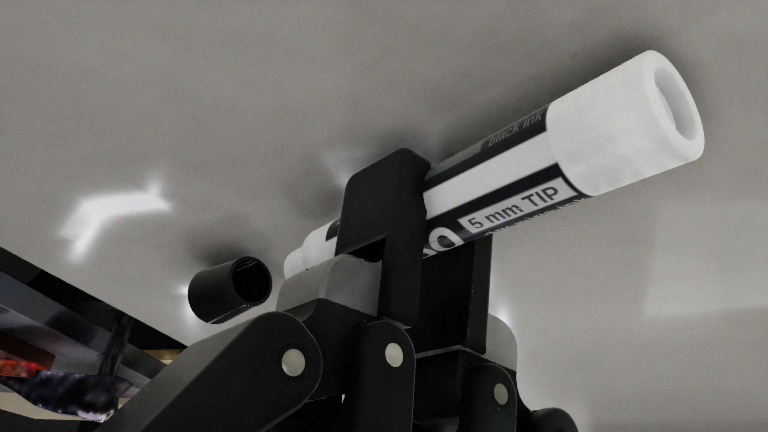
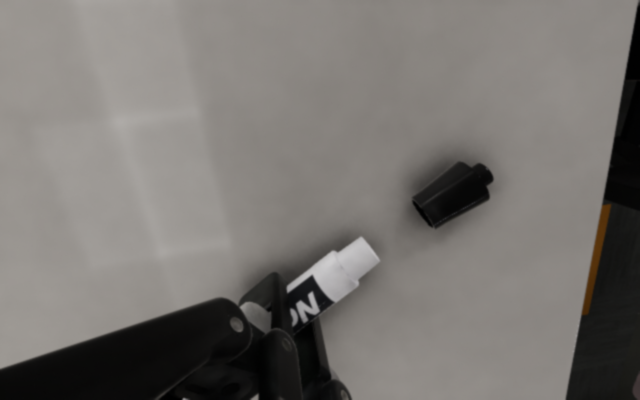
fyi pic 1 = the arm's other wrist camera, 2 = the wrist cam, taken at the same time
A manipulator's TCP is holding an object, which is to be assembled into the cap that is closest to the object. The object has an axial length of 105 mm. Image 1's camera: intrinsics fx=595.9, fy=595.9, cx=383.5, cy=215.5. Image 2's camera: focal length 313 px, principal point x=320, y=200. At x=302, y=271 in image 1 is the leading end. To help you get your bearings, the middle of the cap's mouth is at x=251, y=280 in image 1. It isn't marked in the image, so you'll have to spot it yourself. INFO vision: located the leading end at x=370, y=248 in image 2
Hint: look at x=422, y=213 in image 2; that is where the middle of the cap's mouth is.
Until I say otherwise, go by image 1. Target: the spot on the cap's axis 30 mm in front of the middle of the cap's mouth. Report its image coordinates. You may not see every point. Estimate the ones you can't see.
x=312, y=256
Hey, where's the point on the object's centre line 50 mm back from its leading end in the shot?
x=427, y=214
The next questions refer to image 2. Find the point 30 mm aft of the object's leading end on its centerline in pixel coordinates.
x=311, y=294
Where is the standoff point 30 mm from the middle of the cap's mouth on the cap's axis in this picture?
x=359, y=255
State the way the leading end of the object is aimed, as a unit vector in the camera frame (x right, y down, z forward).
[0.78, -0.62, -0.11]
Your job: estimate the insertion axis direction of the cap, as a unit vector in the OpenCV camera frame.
[0.82, -0.57, -0.10]
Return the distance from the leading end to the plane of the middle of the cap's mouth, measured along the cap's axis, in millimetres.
24 mm
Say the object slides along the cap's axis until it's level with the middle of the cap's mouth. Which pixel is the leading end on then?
x=423, y=213
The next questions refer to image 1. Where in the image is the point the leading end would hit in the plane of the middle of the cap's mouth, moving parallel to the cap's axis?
x=253, y=290
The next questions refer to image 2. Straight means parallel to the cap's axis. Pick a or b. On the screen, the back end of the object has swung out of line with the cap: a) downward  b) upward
a
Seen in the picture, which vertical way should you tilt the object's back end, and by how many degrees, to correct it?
Up, 4°
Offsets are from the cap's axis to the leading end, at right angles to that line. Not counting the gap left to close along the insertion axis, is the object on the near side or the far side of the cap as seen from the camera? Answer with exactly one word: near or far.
near
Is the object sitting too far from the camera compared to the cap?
No
